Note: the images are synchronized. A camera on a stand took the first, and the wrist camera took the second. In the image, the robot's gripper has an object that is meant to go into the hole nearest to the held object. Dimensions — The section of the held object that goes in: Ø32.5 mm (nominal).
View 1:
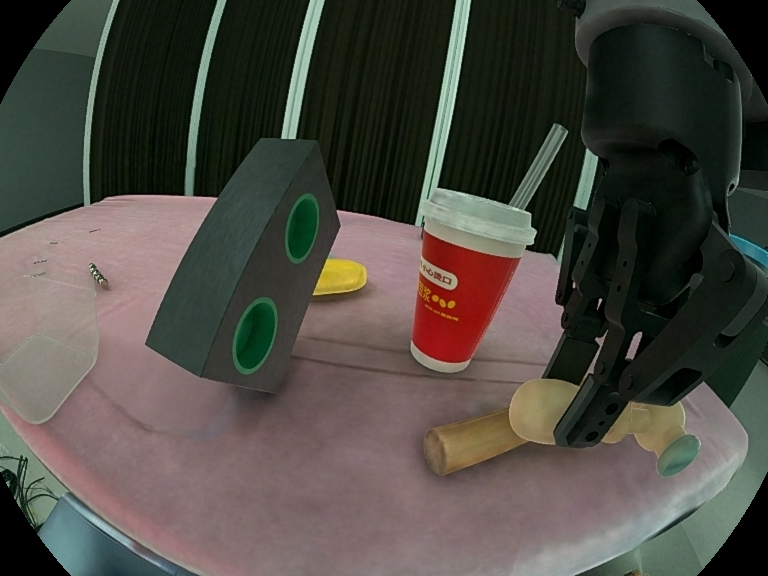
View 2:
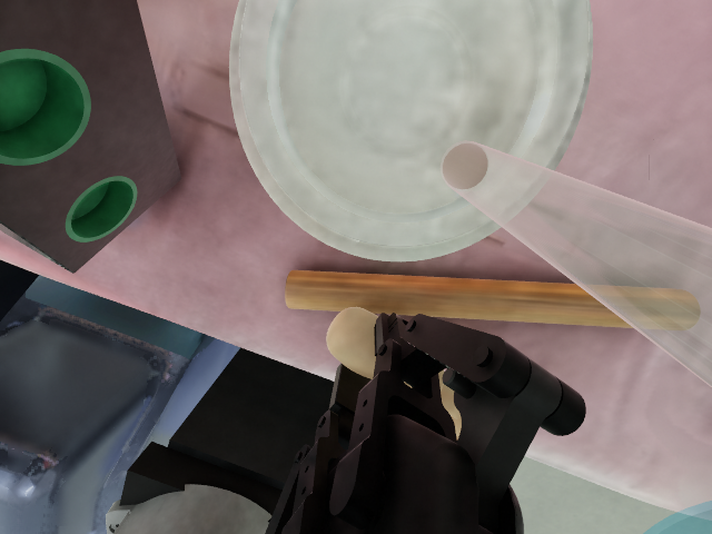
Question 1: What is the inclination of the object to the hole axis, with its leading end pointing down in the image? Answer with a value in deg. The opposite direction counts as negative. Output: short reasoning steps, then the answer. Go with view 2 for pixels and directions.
Leading end at (333, 322)
50 mm back along its center line: (404, 367)
If it were straight, that would be at (404, 367)
The difference has a component of 0.4 px down in the image
At about 1.74 px/mm, that's 0.4 / 1.74 = 0.2 mm
Its tail end leans asin(0.2 / 50) = 0° that way
Answer: 0

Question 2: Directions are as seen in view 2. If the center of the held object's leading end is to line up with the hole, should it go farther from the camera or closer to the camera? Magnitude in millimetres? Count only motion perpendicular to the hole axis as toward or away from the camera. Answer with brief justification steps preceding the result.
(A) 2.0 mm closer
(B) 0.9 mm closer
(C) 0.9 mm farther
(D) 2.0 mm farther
View 2: leading end at (333, 322), hole at (104, 209)
View 1: leading end at (513, 405), hole at (257, 336)
Let g be the gap along the axis, d the offset away from view 2's camera, and s the offset downward in view 2
s ≈ -14.0 mm
In view 2 it looks 111.6 mm out along the axis: 0.86 g + 0.51 d + 0.02 s = 111.6
In view 1 it looks -0.4 mm across the axis (down is positive): 0.98 d + 0.17 s = -0.4
Solving: g = 128.9 mm, d = 2.0 mm
Answer: A

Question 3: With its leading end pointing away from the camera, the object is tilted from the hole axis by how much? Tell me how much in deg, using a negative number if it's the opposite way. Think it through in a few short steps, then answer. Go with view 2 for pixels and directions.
Leading end at (333, 322)
50 mm back along its center line: (404, 367)
If it were straight, that would be at (404, 367)
The difference has a component of 0.1 px closer to the camera
At about 0.71 px/mm, that's 0.1 / 0.71 = 0.1 mm
Its tail end leans asin(0.1 / 50) = 0° that way
Answer: 0
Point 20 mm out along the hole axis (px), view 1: (292, 349)
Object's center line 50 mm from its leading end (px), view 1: (592, 417)
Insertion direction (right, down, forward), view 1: [-0.96, -0.24, 0.14]
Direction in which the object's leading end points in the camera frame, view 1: [-0.96, -0.23, 0.15]
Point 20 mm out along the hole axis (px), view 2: (141, 232)
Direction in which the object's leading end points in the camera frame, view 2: [-0.82, -0.56, -0.11]
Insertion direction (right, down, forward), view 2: [-0.82, -0.55, -0.12]
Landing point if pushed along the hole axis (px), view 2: (126, 189)
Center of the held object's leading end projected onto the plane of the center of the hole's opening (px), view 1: (269, 340)

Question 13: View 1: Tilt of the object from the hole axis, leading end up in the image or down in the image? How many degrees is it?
0°
